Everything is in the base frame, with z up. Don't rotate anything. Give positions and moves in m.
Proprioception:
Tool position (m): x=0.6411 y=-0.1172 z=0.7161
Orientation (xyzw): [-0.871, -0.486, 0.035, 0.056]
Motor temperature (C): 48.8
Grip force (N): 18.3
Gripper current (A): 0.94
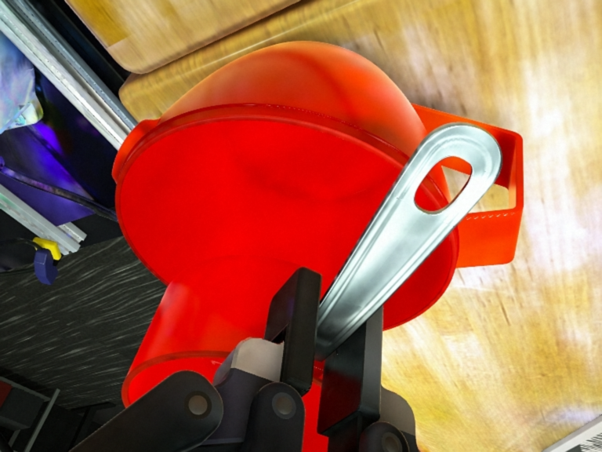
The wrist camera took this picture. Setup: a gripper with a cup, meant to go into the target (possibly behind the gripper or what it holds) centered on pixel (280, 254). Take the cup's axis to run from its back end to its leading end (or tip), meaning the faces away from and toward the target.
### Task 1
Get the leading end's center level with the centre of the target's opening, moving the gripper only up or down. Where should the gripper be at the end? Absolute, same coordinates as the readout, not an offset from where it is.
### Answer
x=0.6411 y=-0.1172 z=0.6995
